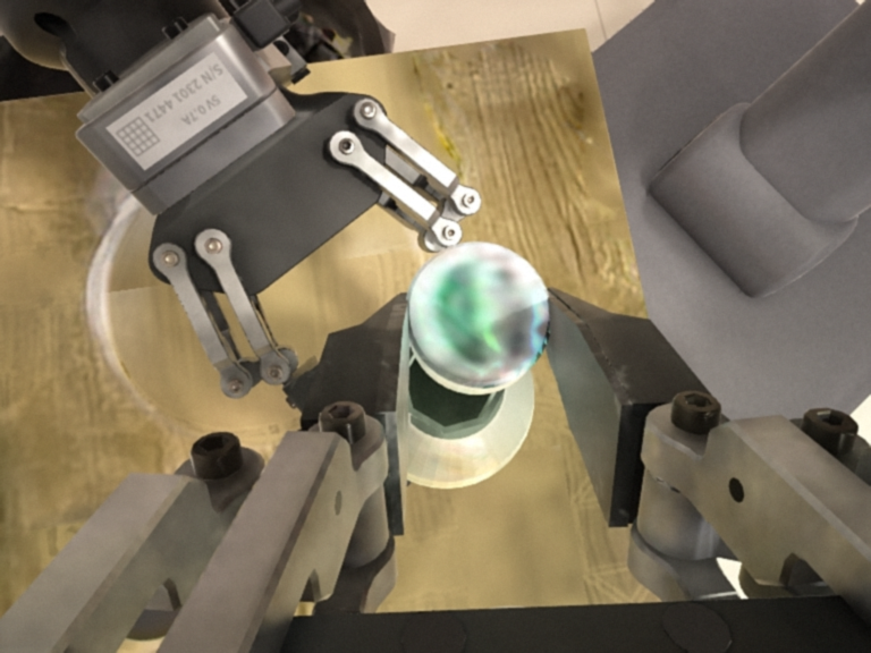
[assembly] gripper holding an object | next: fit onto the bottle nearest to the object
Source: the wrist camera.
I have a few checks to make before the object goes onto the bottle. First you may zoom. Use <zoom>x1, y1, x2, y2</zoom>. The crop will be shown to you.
<zoom>330, 210, 670, 550</zoom>
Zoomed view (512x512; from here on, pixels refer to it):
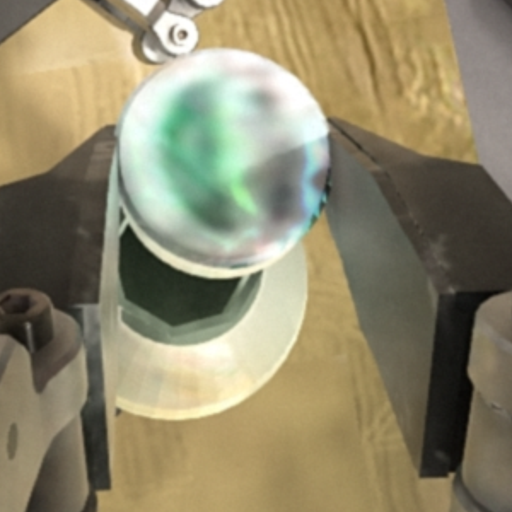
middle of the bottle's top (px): [183, 253]
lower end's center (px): [217, 176]
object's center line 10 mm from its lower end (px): [222, 161]
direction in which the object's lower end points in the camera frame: [0.00, 0.21, 0.98]
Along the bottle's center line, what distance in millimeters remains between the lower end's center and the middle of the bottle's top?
Can't tell exactly when looking along the axis: roughly 0 to 15 mm. A look from the side would settle it.
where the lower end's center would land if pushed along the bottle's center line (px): [215, 180]
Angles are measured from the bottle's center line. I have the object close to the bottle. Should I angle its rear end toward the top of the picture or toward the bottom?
Bottom
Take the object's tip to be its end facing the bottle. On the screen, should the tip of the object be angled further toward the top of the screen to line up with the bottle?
Yes
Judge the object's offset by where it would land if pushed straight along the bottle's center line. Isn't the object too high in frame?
Yes
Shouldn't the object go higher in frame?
No
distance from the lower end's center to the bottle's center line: 12.3 mm
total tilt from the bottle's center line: 3°
